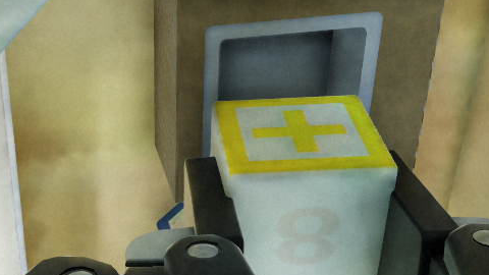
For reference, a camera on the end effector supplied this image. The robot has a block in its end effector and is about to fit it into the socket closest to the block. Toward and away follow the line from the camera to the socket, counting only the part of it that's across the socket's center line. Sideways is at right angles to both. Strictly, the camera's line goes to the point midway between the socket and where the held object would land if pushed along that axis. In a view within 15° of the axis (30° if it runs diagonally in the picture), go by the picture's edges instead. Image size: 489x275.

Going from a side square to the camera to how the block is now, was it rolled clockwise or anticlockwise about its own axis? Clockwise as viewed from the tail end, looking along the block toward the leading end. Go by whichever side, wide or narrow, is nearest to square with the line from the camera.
clockwise
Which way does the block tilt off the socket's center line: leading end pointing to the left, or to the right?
right
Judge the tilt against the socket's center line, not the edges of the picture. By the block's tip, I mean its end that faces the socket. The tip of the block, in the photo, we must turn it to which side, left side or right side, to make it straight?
left
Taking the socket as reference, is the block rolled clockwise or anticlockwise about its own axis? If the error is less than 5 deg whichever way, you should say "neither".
neither
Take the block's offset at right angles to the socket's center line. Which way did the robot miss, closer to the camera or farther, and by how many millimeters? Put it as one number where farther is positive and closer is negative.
+7.4 mm
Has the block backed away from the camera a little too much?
Yes
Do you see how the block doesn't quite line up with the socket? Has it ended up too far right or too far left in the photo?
It's ended up too far left.
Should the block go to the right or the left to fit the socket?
It should go to the right.
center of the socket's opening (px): (288, 102)
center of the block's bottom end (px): (279, 159)
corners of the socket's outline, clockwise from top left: (219, 38), (367, 26), (349, 159), (214, 172)
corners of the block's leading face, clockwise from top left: (211, 98), (358, 92), (342, 214), (207, 219)
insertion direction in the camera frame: [-0.13, -0.52, 0.85]
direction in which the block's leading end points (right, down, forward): [-0.01, -0.54, 0.84]
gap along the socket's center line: 5.3 mm
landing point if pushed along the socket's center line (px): (272, 147)
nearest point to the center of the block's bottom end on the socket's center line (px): (296, 113)
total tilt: 7 deg
